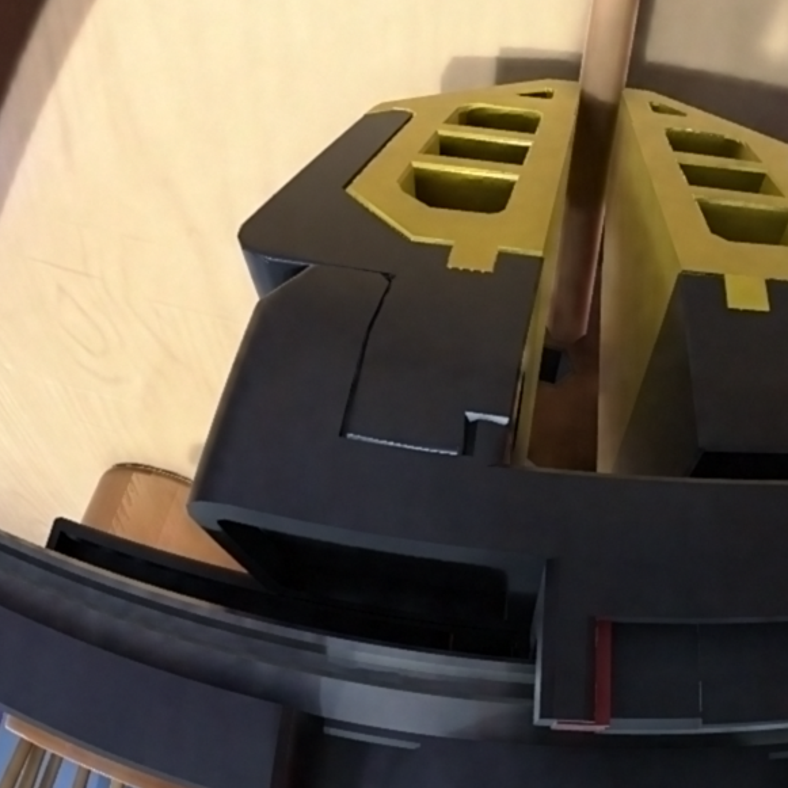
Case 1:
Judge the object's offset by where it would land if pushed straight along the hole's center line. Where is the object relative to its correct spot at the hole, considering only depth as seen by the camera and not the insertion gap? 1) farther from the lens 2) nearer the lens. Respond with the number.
1
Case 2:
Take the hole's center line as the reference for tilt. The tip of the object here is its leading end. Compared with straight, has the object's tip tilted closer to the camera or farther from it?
Closer to the camera.
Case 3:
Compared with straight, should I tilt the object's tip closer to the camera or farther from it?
Farther from the camera.
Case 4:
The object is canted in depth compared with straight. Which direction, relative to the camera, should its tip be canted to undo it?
Away from the camera
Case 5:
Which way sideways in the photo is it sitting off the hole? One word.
right
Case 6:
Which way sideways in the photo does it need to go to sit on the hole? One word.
left
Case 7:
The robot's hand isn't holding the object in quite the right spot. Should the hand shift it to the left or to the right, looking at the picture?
It should shift it to the left.
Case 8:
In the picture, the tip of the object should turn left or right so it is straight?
left
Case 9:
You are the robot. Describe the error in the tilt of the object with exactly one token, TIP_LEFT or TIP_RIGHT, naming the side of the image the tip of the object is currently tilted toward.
TIP_RIGHT
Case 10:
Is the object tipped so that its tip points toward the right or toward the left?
Its tip points toward the right.
